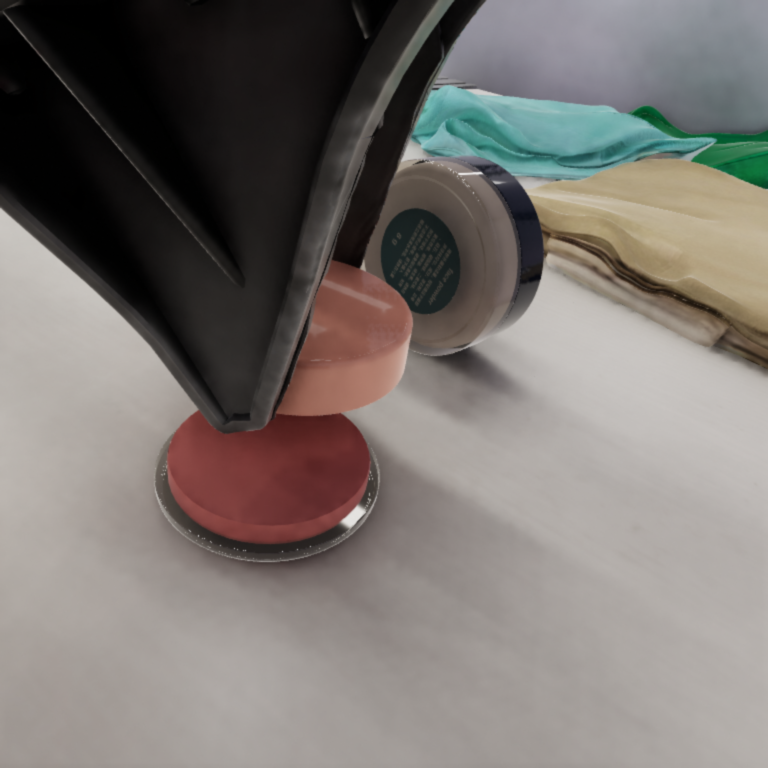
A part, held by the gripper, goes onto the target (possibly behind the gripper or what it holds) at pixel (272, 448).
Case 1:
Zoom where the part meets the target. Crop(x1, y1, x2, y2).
crop(100, 130, 490, 520)
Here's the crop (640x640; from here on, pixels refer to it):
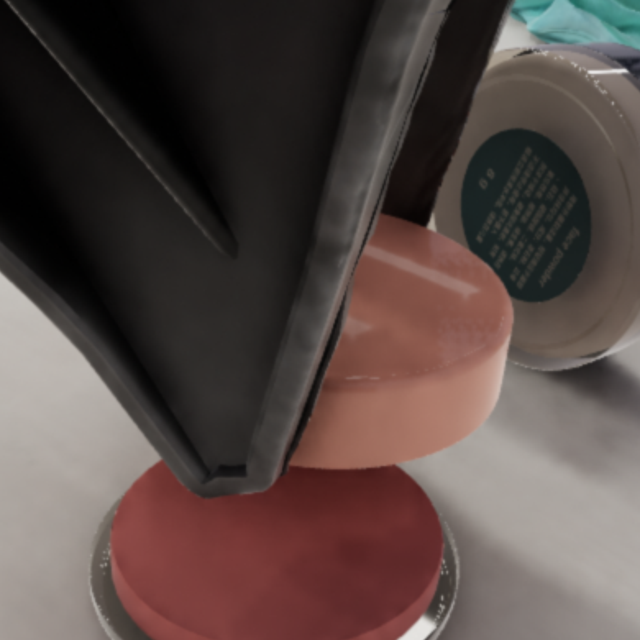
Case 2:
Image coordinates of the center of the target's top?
(283, 523)
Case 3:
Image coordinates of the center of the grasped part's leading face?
(323, 356)
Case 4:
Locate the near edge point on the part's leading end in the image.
(317, 469)
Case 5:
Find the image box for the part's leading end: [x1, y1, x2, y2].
[133, 271, 499, 469]
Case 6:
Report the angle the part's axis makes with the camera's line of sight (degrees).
58
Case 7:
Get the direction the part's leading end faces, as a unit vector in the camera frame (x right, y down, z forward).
[-0.16, 0.81, 0.57]
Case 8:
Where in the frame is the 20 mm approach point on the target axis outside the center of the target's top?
(290, 413)
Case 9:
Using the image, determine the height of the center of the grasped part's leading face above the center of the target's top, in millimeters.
17.7
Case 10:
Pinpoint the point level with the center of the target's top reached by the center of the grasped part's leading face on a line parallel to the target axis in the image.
(315, 447)
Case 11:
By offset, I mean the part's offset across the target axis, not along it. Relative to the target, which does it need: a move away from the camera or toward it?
toward
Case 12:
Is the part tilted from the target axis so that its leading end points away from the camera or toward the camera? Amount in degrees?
1° away
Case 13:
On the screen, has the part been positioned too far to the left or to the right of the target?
It has been positioned too far to the right.
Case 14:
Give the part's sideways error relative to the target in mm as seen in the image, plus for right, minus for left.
+4.1 mm
